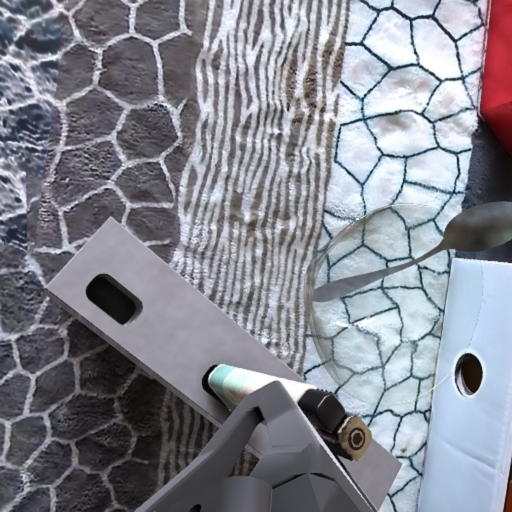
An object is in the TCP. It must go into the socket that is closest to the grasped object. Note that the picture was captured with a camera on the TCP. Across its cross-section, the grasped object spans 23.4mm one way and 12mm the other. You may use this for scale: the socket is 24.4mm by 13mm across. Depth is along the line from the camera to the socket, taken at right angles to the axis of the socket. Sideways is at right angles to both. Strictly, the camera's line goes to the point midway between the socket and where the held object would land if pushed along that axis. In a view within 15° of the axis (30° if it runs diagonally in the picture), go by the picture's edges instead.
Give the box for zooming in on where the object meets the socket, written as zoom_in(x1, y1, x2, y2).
zoom_in(180, 290, 360, 470)
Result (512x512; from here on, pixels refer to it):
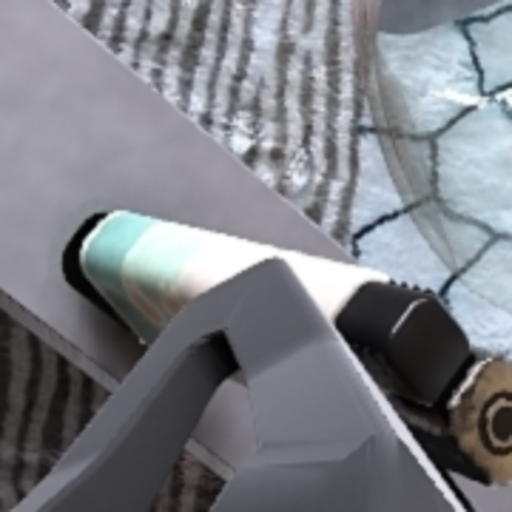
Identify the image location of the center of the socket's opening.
[132, 280]
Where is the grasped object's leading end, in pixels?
[139, 280]
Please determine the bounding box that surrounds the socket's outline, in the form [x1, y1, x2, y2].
[62, 212, 199, 347]
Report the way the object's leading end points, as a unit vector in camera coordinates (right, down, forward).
[-0.49, 0.09, 0.87]
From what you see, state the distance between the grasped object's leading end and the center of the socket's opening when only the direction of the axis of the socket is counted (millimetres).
2
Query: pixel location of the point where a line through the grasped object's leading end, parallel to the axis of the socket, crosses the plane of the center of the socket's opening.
[135, 278]
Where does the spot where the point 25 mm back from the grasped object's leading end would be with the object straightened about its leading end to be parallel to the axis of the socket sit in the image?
[204, 302]
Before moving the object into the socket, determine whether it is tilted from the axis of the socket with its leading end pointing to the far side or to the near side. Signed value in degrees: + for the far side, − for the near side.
-5
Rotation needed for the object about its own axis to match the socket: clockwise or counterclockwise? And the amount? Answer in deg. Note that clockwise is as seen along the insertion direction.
9° counterclockwise
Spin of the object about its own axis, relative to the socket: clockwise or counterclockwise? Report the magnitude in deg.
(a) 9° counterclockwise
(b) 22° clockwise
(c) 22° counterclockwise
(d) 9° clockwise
d
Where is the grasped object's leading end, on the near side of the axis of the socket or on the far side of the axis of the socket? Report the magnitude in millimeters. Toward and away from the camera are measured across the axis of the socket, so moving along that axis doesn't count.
0 mm
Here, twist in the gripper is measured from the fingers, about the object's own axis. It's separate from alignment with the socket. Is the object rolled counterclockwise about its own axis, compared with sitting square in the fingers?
Yes
